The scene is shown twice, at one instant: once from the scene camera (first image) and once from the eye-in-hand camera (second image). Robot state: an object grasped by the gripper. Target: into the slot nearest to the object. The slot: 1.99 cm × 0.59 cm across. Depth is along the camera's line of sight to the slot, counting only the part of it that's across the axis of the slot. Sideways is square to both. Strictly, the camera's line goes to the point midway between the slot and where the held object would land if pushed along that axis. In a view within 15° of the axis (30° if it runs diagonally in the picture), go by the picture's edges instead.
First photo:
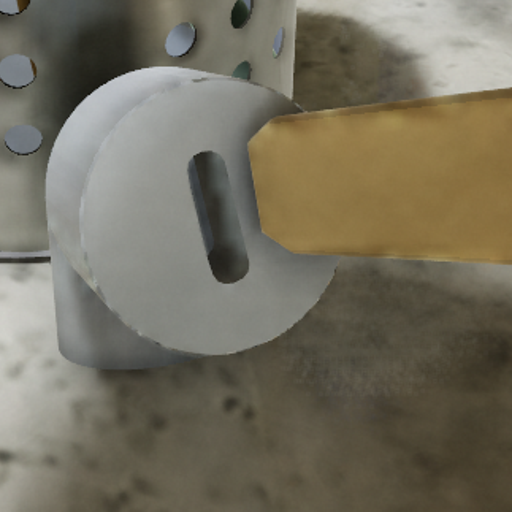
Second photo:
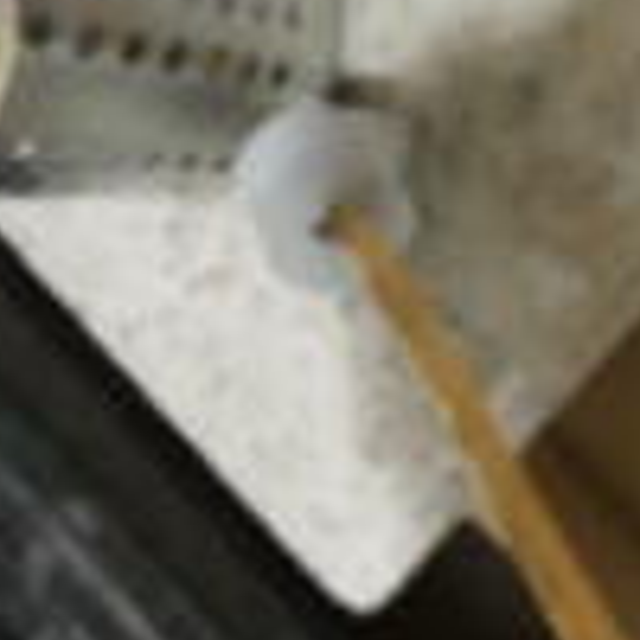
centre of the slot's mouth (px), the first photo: (218, 217)
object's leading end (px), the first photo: (264, 185)
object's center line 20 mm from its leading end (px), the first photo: (329, 182)
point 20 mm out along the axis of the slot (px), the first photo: (267, 245)
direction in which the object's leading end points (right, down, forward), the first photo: [-0.24, 0.13, 0.96]
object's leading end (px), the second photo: (349, 216)
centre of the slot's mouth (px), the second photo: (342, 236)
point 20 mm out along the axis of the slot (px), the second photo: (368, 286)
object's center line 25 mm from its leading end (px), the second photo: (377, 267)
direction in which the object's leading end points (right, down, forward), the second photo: [-0.35, -0.66, 0.67]
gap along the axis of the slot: 1.9 mm
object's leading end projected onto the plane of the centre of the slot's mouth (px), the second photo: (347, 211)
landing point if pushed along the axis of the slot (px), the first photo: (259, 183)
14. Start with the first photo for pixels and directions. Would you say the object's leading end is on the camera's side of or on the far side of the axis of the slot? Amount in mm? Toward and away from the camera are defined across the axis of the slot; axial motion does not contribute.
3.5 mm to the far side
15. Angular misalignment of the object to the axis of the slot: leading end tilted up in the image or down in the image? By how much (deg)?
10.6° down
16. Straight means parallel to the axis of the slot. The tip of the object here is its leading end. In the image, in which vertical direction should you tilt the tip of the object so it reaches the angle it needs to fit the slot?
Up
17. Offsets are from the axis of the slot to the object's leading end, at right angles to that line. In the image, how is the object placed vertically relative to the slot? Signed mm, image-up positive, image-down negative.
+7.0 mm
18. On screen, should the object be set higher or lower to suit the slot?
lower
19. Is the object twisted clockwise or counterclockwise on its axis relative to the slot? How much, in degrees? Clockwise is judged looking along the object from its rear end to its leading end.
7.6° clockwise
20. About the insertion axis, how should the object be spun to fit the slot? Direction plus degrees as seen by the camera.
CCW 7.6°
